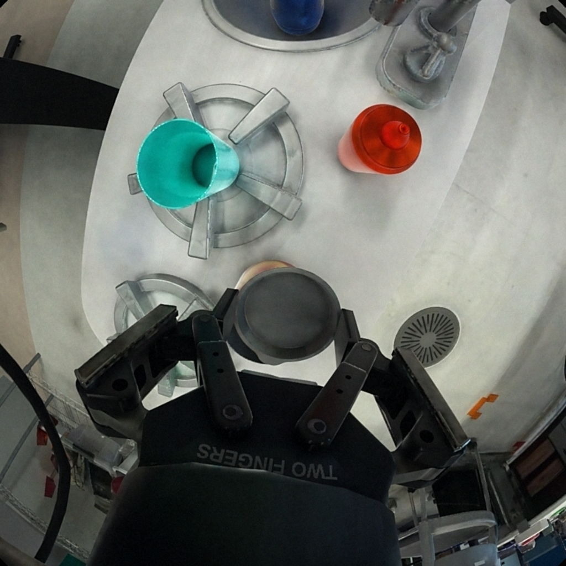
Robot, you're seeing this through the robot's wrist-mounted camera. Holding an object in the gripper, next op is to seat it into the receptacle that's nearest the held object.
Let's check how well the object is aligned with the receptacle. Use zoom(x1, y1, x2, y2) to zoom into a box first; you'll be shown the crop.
zoom(160, 210, 430, 480)
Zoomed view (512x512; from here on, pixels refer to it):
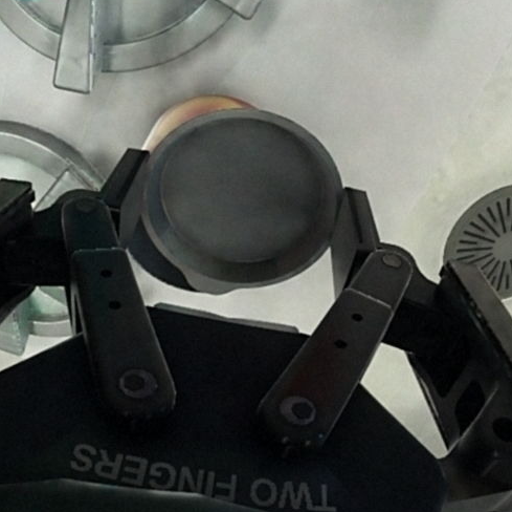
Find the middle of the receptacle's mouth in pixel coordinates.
[199, 226]
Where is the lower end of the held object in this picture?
[241, 194]
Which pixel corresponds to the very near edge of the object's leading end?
[258, 115]
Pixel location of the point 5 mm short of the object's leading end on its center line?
[241, 201]
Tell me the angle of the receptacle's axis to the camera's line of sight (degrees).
33
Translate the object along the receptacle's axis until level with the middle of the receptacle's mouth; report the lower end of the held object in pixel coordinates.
[242, 186]
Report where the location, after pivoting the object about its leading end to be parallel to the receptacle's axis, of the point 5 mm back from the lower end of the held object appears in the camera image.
[240, 201]
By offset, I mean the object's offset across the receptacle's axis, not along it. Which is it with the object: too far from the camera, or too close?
Too close to the camera, 19.5 mm.
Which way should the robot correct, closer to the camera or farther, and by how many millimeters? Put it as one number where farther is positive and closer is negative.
+19.5 mm
